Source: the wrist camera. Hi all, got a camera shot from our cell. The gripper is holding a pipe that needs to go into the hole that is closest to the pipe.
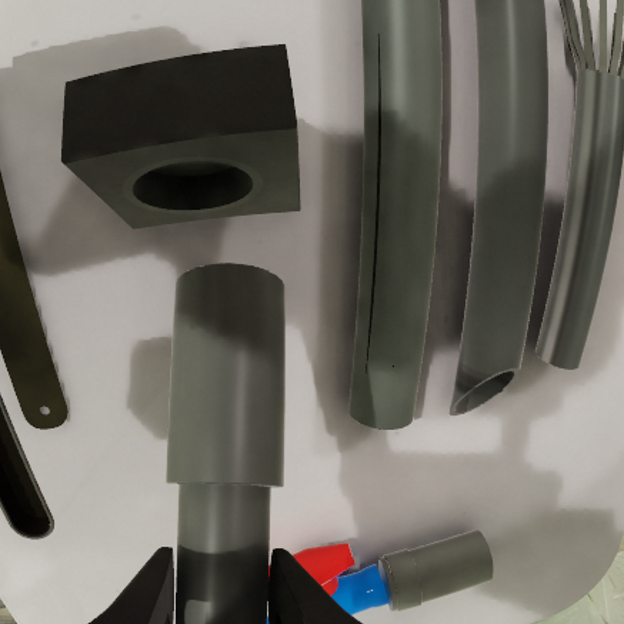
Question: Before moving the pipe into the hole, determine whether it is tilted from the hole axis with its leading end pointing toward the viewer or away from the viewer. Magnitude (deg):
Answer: 11° away
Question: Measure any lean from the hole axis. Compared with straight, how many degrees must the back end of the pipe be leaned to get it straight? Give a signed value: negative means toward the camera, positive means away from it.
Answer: +11°
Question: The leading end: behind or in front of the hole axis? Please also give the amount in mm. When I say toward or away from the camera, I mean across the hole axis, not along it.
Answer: 0.5 mm in front
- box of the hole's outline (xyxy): [132, 161, 252, 210]
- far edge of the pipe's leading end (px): (228, 306)
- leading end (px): (230, 286)
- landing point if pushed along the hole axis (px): (223, 185)
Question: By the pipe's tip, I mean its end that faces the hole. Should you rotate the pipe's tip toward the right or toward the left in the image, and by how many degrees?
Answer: Toward the left, 5°
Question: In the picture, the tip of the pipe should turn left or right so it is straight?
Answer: left
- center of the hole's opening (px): (192, 188)
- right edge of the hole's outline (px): (253, 185)
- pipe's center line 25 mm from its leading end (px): (227, 386)
